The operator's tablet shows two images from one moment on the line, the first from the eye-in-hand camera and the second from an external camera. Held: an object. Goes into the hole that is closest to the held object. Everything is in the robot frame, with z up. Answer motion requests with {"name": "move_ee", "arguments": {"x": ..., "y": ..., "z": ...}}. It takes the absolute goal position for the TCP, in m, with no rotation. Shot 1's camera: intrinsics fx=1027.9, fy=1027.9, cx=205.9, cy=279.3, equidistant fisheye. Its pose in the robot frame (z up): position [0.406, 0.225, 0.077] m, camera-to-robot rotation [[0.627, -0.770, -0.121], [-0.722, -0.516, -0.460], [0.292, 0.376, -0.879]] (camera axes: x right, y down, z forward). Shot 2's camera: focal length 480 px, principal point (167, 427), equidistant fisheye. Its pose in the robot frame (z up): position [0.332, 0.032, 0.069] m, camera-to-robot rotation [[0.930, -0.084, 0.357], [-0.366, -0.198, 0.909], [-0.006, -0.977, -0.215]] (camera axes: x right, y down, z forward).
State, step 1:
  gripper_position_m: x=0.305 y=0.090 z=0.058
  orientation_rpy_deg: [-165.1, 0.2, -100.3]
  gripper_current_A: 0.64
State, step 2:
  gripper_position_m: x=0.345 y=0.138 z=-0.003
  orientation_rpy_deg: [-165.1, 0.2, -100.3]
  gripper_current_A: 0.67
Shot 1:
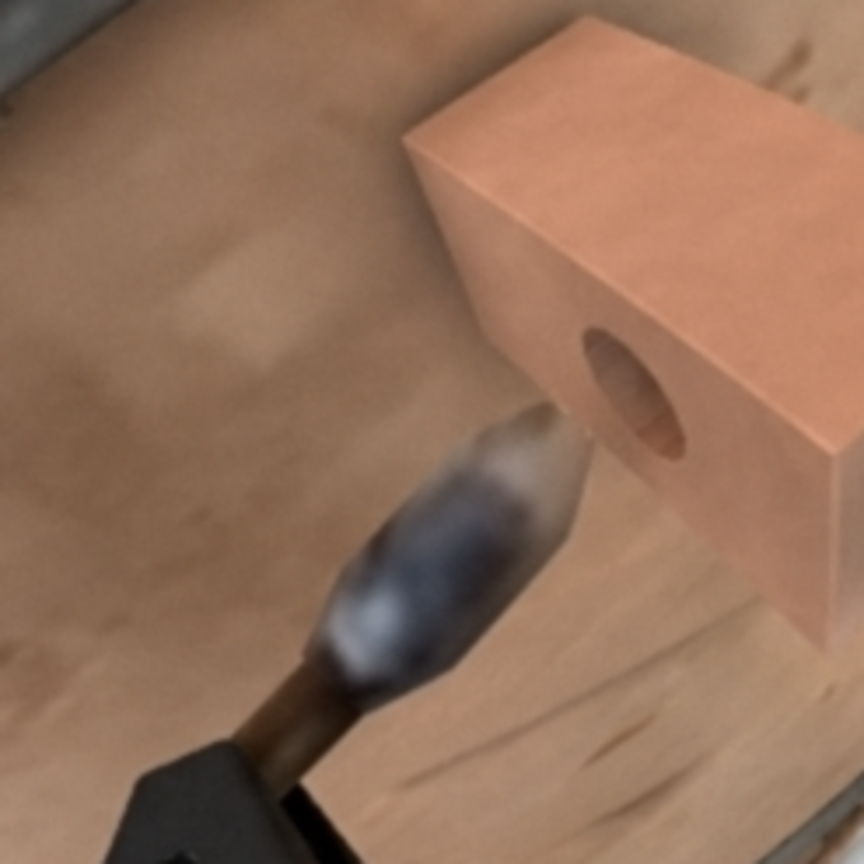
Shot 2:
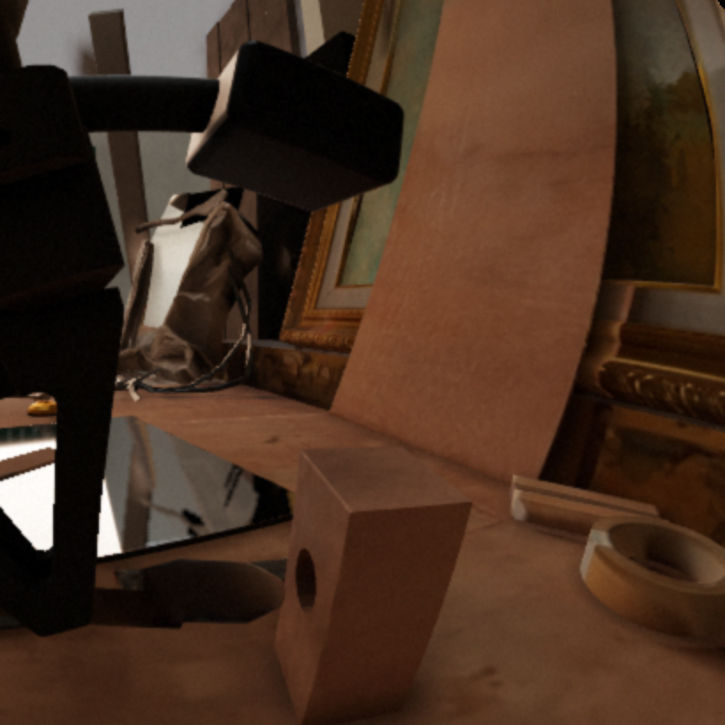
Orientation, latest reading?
[-165.1, 0.2, -100.3]
